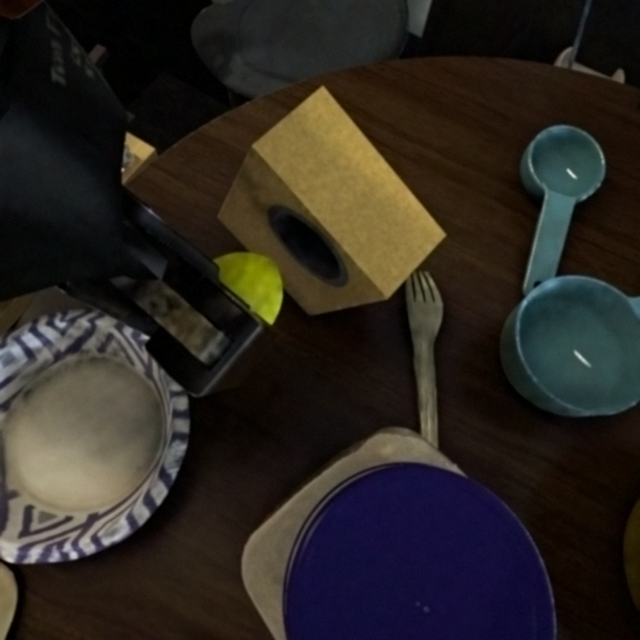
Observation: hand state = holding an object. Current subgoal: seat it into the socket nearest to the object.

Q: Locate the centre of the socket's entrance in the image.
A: (306, 247)
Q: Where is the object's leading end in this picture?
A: (273, 261)
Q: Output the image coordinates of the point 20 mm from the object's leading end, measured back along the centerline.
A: (246, 287)
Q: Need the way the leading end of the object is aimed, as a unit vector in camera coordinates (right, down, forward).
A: [0.66, -0.71, 0.26]
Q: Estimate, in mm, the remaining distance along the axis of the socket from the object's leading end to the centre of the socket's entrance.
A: 20.8 mm
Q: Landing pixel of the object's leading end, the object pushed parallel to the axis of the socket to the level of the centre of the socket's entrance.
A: (300, 236)
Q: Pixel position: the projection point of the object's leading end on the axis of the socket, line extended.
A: (280, 273)
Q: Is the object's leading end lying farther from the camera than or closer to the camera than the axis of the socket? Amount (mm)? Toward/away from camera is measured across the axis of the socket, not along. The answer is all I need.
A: closer, 4.5 mm
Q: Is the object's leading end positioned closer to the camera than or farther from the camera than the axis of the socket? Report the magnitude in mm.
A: closer, 4.5 mm
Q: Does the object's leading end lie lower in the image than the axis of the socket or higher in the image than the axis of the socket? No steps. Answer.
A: higher
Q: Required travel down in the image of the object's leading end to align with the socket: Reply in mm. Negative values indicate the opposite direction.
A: 7.1
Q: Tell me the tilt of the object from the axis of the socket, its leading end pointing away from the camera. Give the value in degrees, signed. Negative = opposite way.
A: -1
